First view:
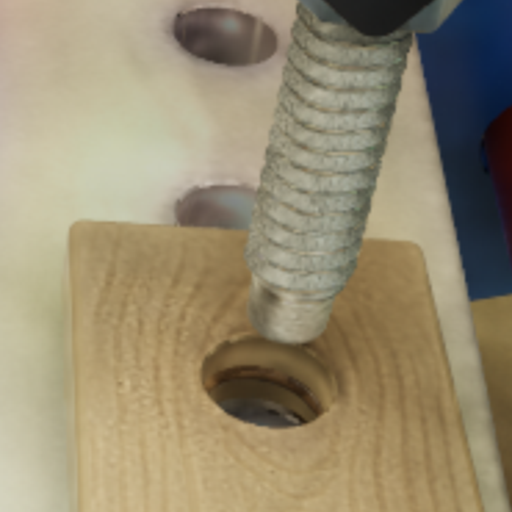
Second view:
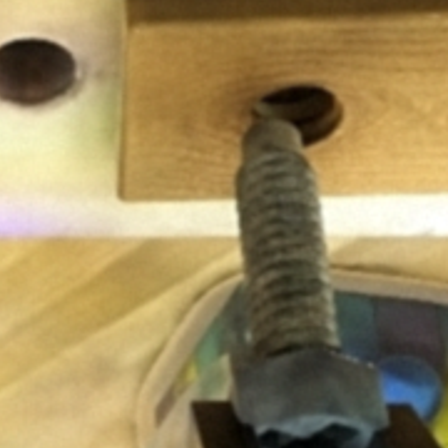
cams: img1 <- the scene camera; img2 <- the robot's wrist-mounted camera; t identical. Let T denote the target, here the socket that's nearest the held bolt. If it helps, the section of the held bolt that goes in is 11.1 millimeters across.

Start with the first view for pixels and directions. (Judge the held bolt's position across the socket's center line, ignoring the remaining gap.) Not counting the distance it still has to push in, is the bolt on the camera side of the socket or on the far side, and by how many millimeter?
On the far side, 4.5 mm.
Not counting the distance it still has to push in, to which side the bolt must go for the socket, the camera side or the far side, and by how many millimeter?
To the camera side, 4.5 mm.
